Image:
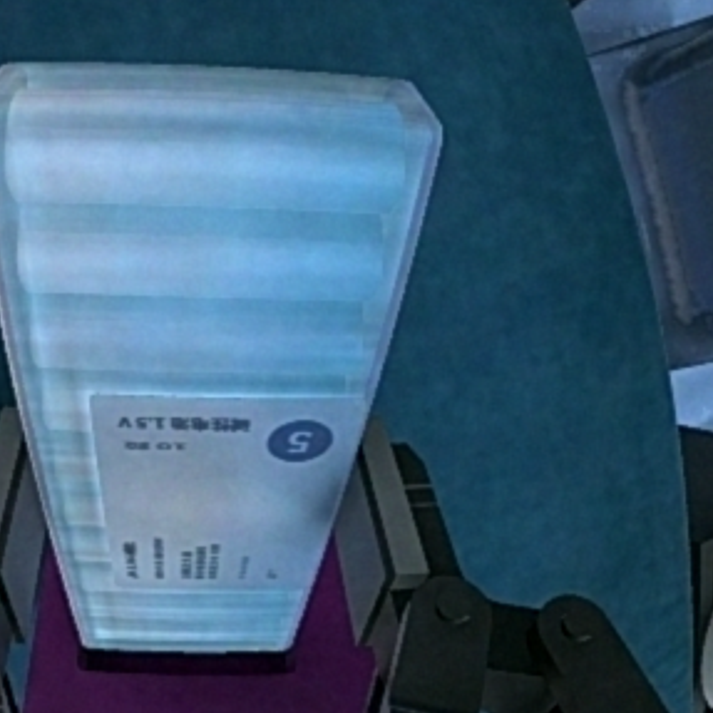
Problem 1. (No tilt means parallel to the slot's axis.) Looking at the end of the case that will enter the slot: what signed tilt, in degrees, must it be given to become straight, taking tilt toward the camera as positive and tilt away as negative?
6°
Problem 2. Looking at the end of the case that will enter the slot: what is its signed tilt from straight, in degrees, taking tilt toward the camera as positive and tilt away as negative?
-6°
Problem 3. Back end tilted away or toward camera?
toward
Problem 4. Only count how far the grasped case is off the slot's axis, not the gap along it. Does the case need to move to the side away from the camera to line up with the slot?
No
